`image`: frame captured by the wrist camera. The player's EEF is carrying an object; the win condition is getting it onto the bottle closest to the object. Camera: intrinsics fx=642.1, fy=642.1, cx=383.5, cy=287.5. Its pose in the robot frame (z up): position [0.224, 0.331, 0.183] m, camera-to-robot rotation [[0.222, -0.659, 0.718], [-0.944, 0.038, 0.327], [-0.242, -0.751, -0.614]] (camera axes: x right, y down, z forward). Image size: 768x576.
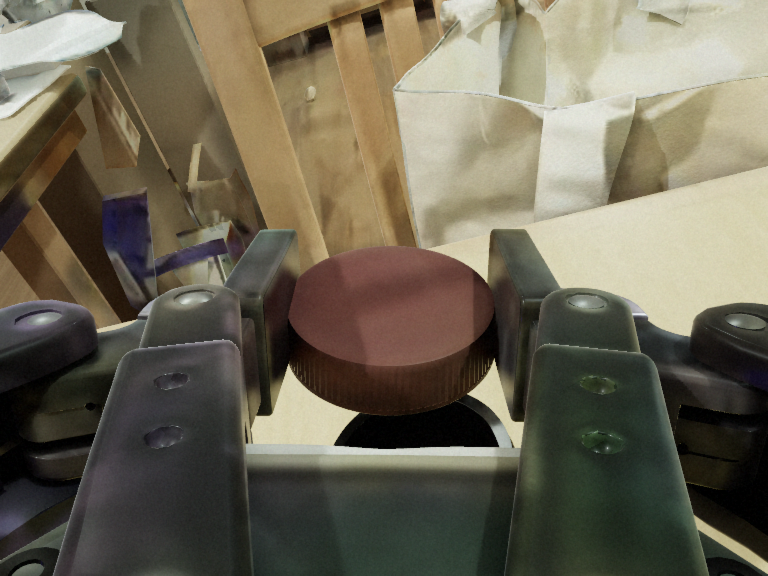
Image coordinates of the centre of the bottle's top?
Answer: (415, 460)
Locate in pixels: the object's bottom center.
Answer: (390, 341)
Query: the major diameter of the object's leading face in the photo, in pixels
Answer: 209 px
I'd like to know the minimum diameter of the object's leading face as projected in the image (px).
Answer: 132 px
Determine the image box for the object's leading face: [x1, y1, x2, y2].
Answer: [286, 283, 494, 416]
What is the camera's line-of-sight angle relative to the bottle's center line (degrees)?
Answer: 37°
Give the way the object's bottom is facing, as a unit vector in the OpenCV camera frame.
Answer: [0.01, 0.83, 0.56]
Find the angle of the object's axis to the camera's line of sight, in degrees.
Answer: 51°
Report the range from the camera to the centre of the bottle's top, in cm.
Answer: 12.1 cm
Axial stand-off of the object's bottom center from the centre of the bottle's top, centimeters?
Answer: 0.9 cm
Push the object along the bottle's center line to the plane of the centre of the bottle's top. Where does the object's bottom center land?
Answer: (400, 371)
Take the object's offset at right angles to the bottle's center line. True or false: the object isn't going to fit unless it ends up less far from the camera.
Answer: True
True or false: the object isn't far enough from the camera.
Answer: False
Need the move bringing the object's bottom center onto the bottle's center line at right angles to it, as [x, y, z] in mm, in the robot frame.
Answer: [-21.5, -7.5, 0.0]
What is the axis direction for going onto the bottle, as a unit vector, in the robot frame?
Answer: [0.00, 0.00, -1.00]
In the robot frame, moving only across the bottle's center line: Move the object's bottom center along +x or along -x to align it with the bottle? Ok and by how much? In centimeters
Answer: -x, 2.1 cm
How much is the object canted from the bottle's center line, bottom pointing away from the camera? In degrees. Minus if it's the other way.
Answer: -2
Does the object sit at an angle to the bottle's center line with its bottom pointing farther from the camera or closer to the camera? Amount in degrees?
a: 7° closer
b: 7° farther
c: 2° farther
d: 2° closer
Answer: d
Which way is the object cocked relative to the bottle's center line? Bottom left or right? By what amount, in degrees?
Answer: left, 14°
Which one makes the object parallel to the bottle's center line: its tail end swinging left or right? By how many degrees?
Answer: left, 14°
